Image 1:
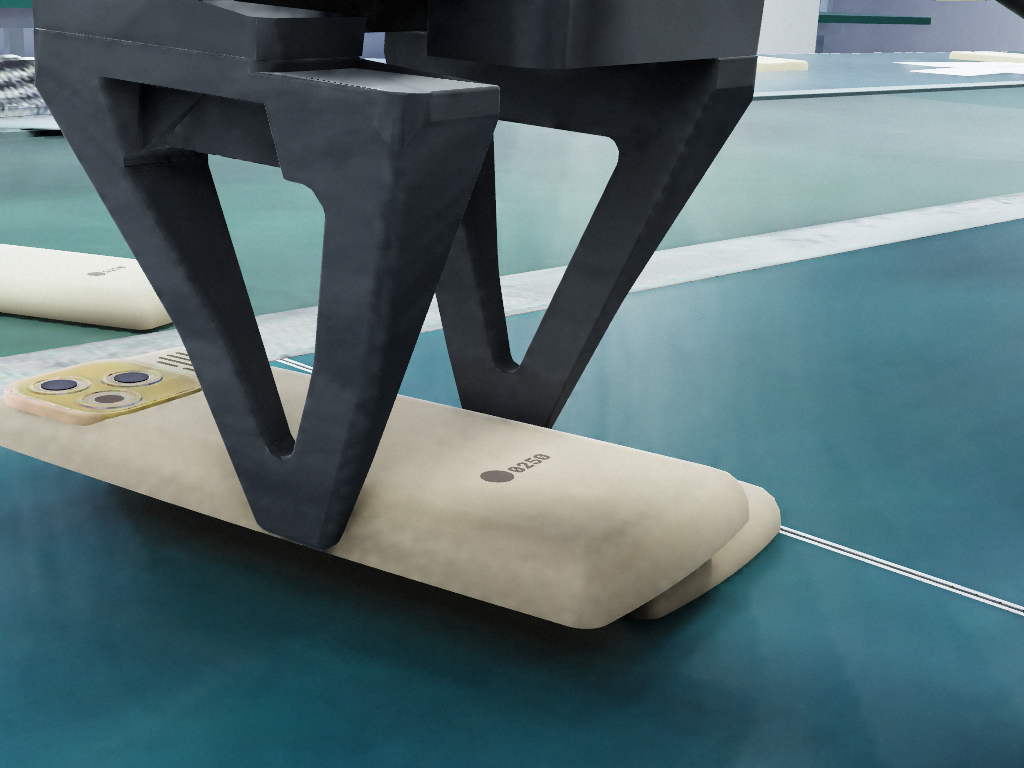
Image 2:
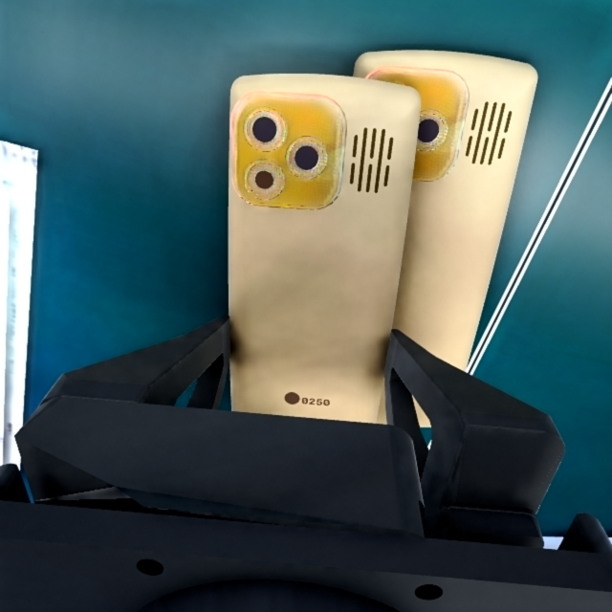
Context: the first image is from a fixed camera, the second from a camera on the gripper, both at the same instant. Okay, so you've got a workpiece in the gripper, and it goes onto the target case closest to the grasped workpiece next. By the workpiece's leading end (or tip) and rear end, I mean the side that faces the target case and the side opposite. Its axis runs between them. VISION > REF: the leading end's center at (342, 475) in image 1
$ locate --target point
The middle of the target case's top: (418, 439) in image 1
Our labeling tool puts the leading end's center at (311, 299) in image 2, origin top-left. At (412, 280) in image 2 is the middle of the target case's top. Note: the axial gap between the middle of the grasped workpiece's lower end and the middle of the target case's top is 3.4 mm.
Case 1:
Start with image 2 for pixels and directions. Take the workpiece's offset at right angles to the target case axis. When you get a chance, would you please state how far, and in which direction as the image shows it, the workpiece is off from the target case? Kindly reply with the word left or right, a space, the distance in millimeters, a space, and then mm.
left 34 mm

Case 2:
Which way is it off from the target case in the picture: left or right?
Left

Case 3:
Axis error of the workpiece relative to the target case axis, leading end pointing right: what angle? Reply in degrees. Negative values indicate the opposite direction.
1

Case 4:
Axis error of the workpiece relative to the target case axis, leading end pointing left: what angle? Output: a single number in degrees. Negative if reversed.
-1

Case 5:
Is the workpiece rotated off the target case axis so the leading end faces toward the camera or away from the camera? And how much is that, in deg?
away, 1°

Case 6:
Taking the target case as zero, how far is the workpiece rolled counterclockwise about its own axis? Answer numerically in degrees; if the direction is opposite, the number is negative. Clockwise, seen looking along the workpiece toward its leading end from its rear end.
-1
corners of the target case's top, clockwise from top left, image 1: (102, 404), (254, 359), (765, 477), (654, 553)
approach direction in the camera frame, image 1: [-0.04, 0.96, 0.28]
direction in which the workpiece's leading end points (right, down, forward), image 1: [-0.03, 0.96, 0.28]
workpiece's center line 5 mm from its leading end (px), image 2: (310, 306)
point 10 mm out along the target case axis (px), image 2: (416, 294)
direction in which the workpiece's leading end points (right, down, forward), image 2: [0.06, -0.48, 0.88]
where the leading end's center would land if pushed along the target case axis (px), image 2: (311, 294)
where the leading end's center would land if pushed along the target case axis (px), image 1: (342, 493)

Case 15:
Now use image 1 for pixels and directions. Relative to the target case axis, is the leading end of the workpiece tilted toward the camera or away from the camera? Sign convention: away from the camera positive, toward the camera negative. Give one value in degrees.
0

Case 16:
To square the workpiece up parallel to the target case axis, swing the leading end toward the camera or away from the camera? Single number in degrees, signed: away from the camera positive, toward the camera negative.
0
